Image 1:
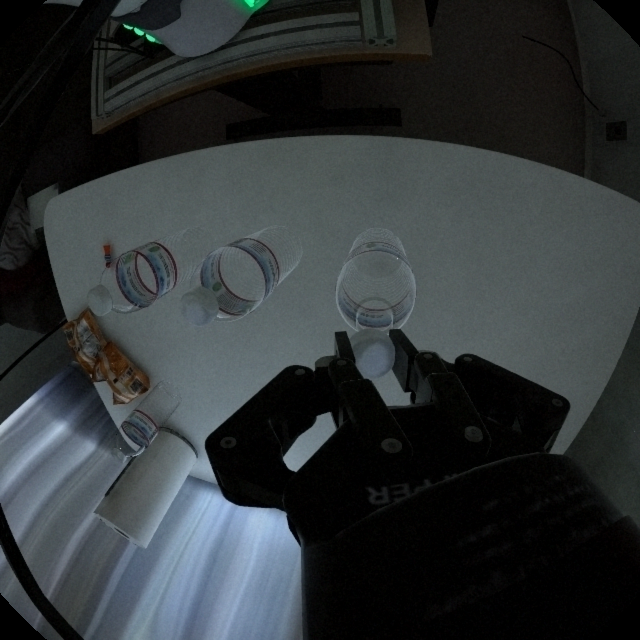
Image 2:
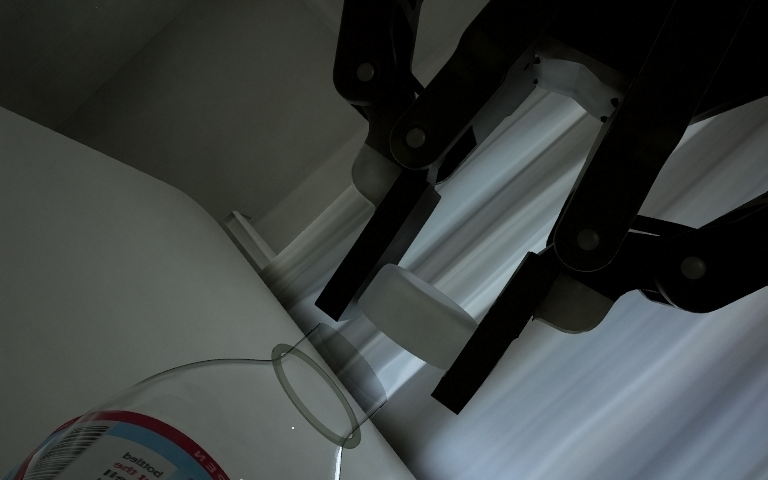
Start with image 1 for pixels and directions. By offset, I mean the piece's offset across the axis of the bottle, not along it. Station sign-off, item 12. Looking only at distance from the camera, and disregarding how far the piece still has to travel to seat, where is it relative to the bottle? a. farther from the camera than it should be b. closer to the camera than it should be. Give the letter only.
a
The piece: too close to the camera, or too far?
Too far
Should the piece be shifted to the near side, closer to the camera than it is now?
Yes
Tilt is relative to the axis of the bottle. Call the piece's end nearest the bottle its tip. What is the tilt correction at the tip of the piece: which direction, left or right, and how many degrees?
Right, 13°
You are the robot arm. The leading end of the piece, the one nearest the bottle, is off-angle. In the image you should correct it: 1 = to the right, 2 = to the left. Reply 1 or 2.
1
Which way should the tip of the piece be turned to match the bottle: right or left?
Right
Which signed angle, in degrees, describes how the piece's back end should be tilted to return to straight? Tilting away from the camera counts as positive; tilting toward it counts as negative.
+6°
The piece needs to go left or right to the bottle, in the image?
Right
